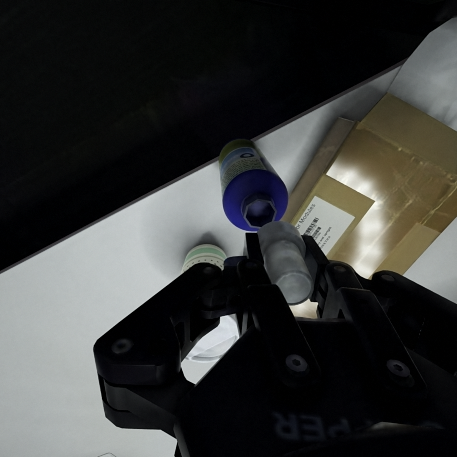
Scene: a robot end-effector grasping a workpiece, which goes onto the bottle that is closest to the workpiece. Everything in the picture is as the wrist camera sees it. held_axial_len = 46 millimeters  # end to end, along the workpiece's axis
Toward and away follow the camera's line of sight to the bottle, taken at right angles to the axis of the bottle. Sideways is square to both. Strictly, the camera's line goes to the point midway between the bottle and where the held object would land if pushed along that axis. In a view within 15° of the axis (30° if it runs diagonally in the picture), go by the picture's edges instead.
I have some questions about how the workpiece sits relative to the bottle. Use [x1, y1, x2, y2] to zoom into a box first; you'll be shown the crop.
[200, 170, 350, 320]
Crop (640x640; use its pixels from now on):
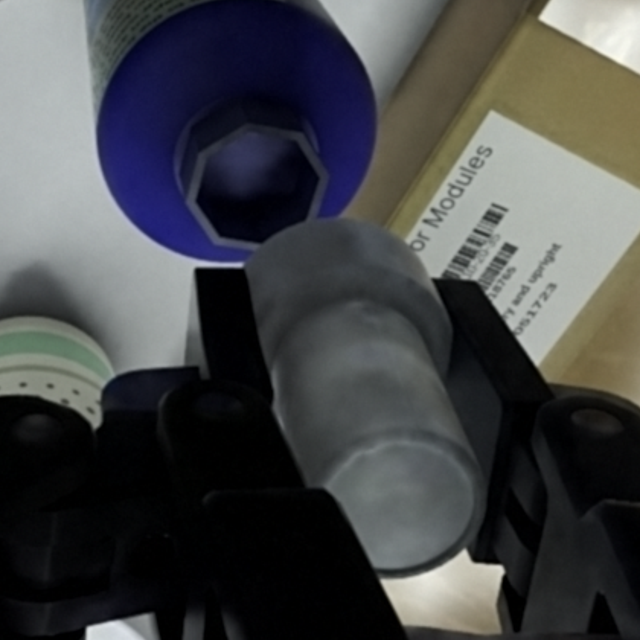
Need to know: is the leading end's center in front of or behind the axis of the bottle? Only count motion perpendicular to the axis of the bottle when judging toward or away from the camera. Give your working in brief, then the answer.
Leading end at [329, 311], bottle at [257, 190]
Gap along the axis ≈ 33.7 mm
Pushed straight on, it lands at [285, 207]
Its miss has a component of 26.6 px away from the viewer
Scale that way ≈ 5.45 px/mm
Offset = 26.6 / 5.45 = 4.9 mm
=> behind
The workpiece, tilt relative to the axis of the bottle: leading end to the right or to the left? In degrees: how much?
2° right
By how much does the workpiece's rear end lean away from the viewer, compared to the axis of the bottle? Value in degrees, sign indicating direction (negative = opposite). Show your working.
If it were straight, the workpiece would be seen about 33° from end-on
It's seen about 29° from end-on
Its rear end leans 33 - 29 = 4° toward the viewer, so its leading end points away from the viewer
=> -4
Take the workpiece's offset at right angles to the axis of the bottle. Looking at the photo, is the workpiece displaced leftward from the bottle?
No
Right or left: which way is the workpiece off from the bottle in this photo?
It's off to the right.
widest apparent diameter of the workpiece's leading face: 209 px
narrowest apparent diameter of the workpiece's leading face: 182 px
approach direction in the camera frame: [-0.06, -0.46, 0.89]
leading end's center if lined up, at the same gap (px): [297, 292]
